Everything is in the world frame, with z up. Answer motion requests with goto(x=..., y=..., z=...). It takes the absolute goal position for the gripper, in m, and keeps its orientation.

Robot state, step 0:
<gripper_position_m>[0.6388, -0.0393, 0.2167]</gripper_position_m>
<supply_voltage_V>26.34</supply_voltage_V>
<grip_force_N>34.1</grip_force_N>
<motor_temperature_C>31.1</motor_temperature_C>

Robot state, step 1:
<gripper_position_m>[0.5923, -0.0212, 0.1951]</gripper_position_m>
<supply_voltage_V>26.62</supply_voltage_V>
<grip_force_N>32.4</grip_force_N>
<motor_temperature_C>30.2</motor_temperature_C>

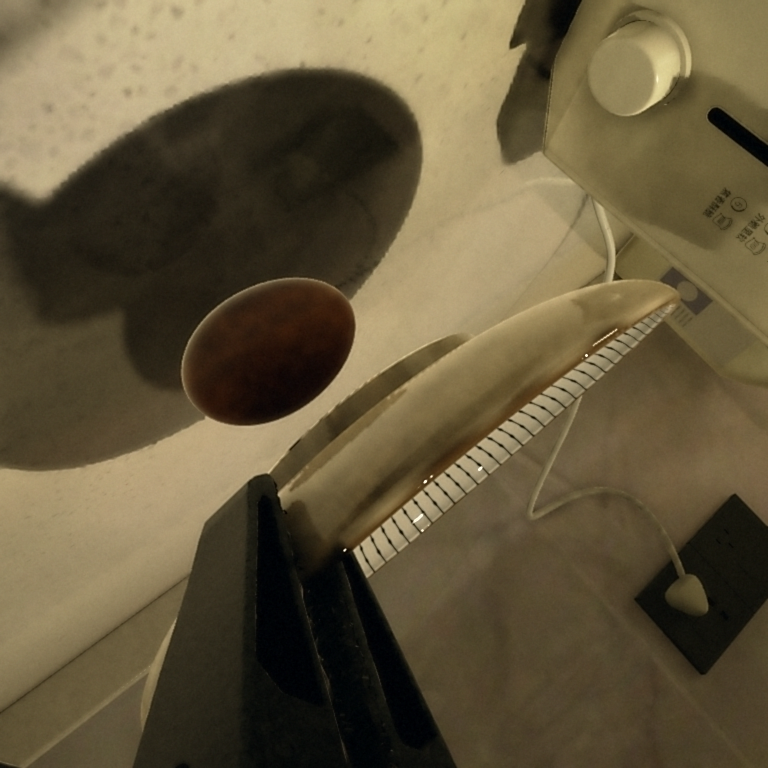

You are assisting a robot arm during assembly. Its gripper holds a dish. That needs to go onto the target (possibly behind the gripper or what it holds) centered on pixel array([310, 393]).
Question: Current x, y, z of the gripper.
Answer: [0.5923, -0.0212, 0.1951]

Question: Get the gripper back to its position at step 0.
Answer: goto(x=0.6388, y=-0.0393, z=0.2167)

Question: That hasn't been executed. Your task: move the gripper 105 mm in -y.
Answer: goto(x=0.5923, y=-0.1262, z=0.1951)

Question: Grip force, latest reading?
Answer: 32.4 N

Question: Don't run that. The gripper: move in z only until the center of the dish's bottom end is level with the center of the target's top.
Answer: goto(x=0.5923, y=-0.0212, z=0.1733)
